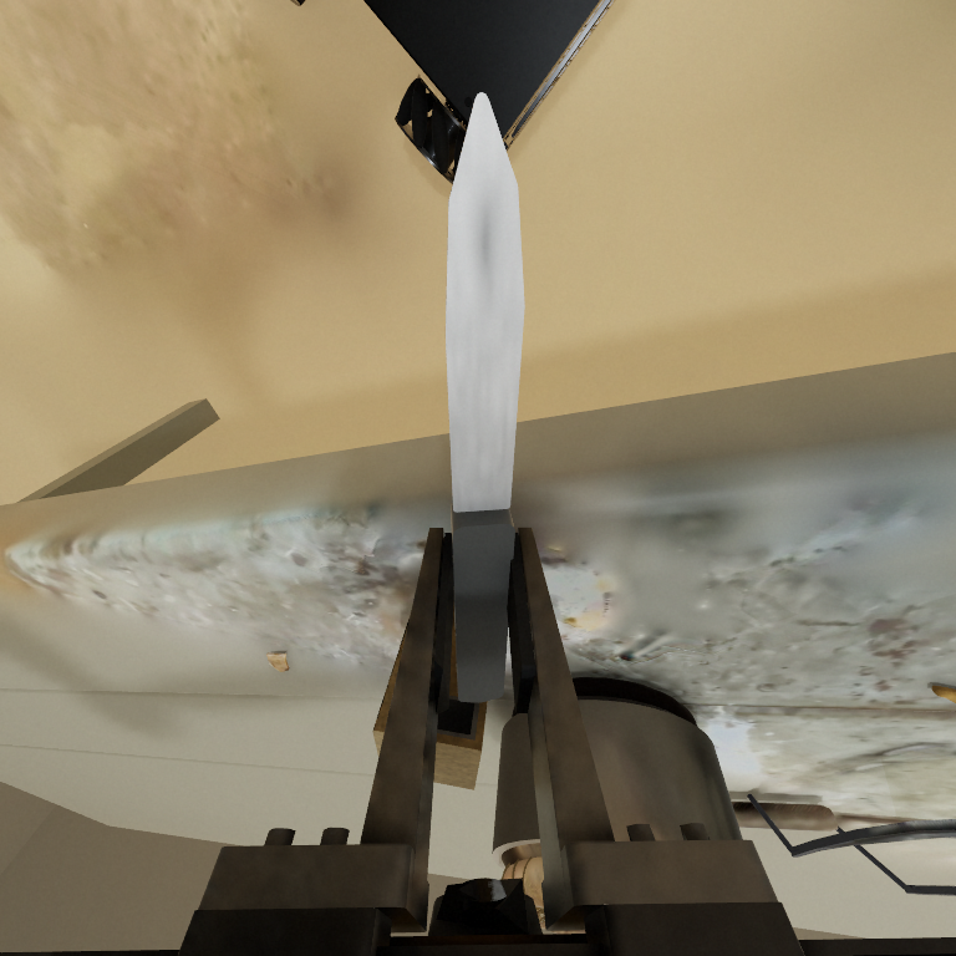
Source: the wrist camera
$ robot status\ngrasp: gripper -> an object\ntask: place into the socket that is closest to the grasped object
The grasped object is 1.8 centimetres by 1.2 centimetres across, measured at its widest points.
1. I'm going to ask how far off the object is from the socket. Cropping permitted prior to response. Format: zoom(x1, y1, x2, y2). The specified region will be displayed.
zoom(350, 560, 540, 750)
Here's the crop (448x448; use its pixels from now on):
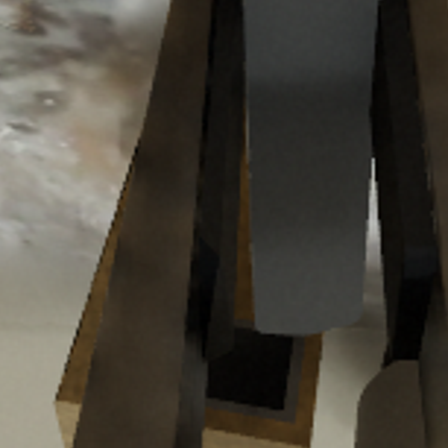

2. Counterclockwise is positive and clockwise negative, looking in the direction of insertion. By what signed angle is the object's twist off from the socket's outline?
+14°

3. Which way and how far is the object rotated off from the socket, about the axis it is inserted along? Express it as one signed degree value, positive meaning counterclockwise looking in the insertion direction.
+14°

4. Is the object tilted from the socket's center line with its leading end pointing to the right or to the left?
Right

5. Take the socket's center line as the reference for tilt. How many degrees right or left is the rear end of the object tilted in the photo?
4° left.

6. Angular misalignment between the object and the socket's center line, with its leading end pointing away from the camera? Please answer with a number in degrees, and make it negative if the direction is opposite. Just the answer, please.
0

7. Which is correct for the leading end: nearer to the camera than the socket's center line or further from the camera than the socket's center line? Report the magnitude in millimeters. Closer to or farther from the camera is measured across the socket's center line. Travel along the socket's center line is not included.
2.5 mm further

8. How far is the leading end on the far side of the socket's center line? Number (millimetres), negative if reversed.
2.5
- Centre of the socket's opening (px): x=239, y=364
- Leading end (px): x=304, y=299
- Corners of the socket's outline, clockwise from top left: x=198, y=319, x=293, y=337, x=283, y=411, x=181, y=392
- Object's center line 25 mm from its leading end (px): x=305, y=224
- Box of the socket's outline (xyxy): [181, 319, 293, 411]
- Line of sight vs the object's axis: 25 degrees
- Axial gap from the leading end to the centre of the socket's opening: 23.0 mm
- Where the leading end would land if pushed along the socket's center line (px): x=296, y=356
